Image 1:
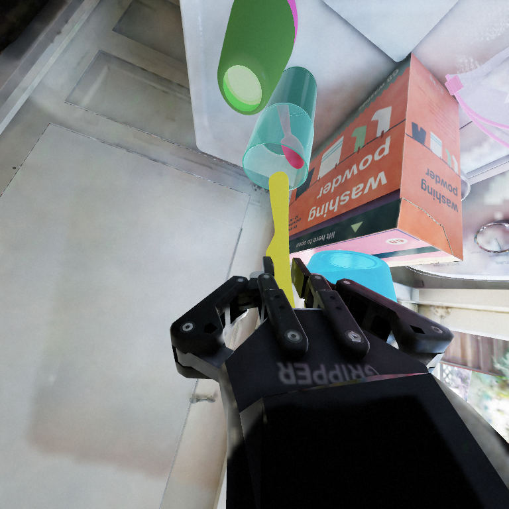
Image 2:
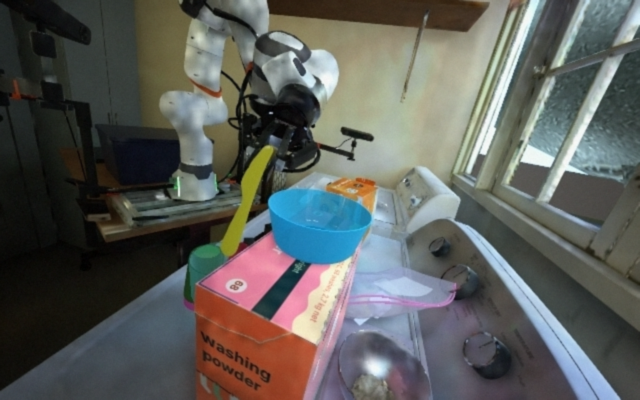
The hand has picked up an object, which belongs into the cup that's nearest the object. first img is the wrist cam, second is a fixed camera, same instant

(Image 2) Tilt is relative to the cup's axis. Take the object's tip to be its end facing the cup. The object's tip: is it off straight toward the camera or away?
Toward, by 5.7°.
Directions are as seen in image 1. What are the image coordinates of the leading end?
(279, 171)
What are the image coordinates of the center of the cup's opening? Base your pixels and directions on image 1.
(274, 170)
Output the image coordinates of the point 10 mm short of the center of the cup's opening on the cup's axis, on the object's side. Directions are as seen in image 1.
(272, 176)
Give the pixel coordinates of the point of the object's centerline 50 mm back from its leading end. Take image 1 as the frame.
(280, 202)
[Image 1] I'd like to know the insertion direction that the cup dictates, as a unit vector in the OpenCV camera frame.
[0.25, -0.94, 0.23]
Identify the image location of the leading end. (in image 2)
(226, 256)
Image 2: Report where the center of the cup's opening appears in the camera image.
(221, 257)
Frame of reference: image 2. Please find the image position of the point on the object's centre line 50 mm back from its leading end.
(237, 226)
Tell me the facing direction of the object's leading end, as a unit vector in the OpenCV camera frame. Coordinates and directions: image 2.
[-0.37, 0.92, 0.14]
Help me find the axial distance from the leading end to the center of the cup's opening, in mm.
2 mm
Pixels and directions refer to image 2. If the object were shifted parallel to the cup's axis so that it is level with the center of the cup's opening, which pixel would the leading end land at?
(226, 257)
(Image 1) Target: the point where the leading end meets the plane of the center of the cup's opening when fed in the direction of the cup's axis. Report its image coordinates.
(279, 170)
